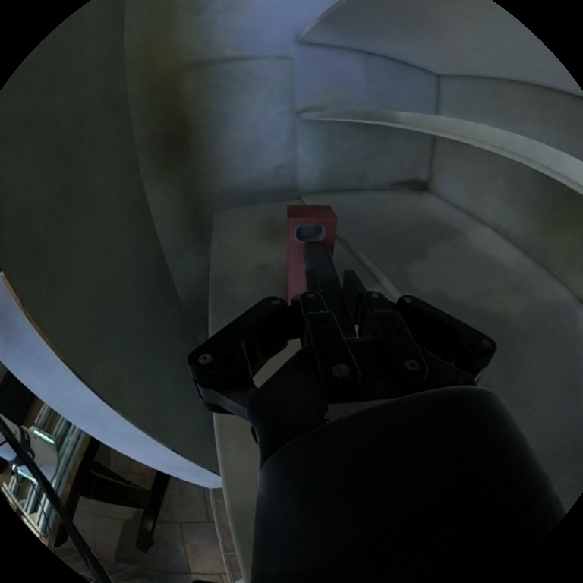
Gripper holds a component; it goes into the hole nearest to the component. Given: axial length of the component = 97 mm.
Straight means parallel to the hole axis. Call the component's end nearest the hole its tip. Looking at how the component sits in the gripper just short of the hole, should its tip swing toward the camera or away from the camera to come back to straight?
Its tip should swing 10° away from the camera.
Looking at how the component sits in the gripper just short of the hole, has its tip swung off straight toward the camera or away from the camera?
Its tip has swung 10° toward the camera.
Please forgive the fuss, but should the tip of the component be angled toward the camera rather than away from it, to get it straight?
No
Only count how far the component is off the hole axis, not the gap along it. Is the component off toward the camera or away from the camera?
away from the camera
